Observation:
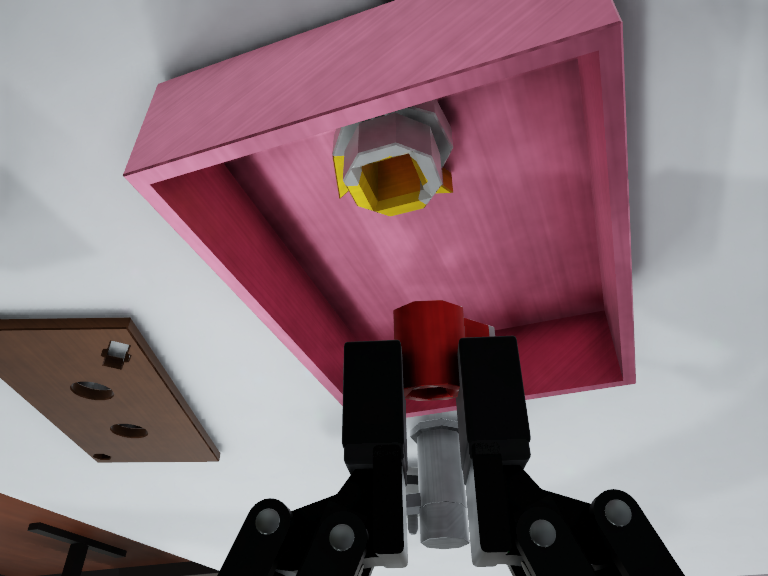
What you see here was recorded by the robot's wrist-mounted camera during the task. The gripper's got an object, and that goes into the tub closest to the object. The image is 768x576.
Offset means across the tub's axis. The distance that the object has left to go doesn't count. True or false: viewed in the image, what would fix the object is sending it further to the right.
False

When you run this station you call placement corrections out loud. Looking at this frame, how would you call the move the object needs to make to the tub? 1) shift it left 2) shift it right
1

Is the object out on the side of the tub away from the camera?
No

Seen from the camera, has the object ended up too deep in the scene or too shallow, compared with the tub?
Too shallow

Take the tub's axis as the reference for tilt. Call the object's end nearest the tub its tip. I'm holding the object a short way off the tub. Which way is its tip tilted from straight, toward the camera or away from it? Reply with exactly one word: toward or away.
toward

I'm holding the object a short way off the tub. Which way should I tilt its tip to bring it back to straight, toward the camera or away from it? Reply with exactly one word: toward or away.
away
